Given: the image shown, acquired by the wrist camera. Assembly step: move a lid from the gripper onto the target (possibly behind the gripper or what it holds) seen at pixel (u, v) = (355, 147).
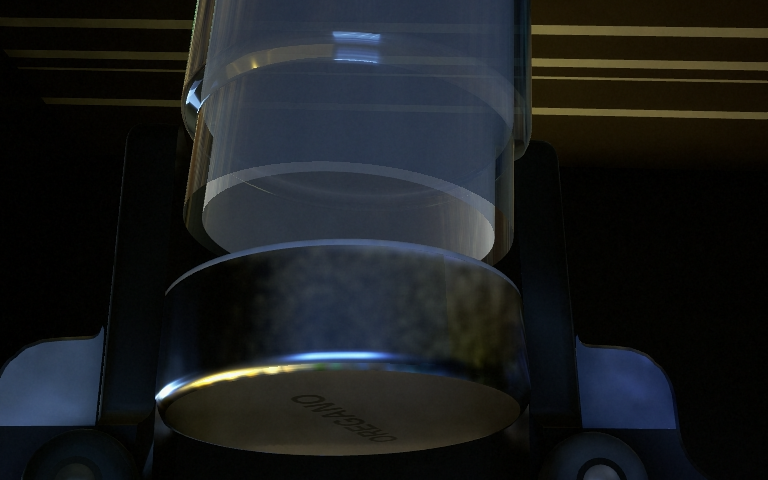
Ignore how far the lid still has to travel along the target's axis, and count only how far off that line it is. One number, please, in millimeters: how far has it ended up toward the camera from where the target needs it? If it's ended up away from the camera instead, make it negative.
-8 mm

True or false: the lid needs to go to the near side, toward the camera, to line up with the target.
True

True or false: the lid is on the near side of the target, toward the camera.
False

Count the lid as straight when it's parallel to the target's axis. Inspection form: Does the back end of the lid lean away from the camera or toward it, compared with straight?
The back end leans 3° toward the camera.

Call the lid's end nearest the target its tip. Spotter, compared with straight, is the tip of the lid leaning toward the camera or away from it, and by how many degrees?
Away from the camera, 3°

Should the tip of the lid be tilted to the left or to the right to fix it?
The tip should be tilted to the right.
